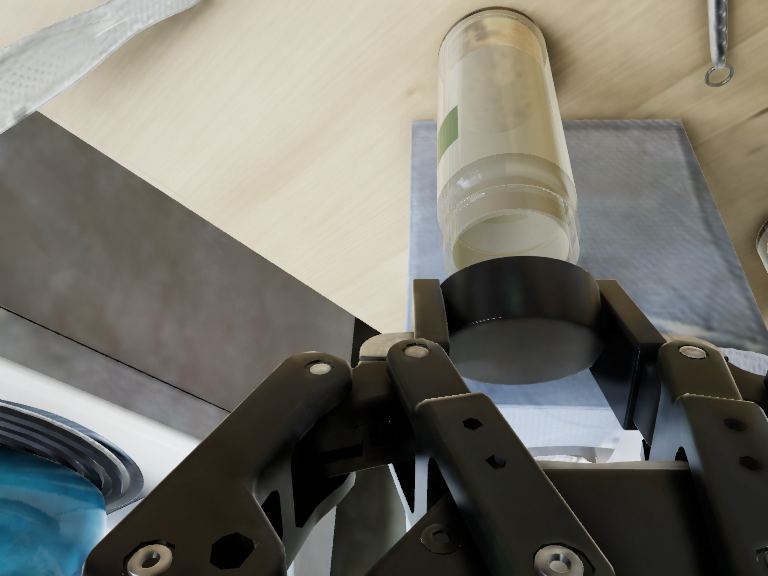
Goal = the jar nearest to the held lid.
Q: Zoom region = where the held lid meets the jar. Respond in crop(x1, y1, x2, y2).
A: crop(360, 110, 660, 410)
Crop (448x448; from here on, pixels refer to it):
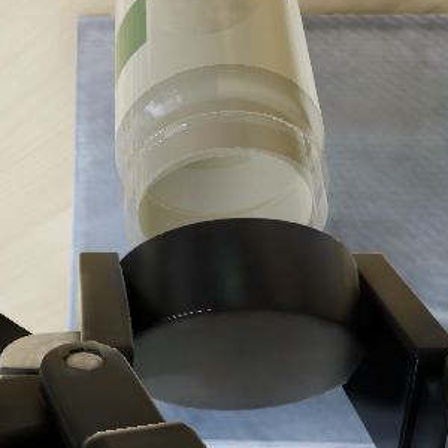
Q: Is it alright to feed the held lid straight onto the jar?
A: No. Tilt the held lid's back end 10 deg nearer to the camera, pivoting on its leading end. Then push it straight on.
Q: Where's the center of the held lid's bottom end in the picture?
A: (231, 282)
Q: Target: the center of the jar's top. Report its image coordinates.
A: (224, 220)
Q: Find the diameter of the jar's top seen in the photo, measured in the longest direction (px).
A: 203 px
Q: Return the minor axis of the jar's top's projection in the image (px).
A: 135 px
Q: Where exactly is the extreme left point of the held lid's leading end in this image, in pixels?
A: (112, 291)
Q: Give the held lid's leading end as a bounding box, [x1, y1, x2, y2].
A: [111, 216, 356, 335]
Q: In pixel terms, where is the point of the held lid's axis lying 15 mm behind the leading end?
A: (237, 361)
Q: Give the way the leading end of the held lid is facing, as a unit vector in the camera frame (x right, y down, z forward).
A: [0.04, -0.86, 0.51]
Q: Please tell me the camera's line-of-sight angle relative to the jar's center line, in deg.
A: 48 deg
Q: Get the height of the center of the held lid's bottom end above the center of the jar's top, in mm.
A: 14.5 mm
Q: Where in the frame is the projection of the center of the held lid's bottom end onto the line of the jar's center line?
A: (231, 282)
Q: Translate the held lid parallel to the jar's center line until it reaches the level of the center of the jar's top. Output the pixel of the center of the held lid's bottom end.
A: (225, 220)
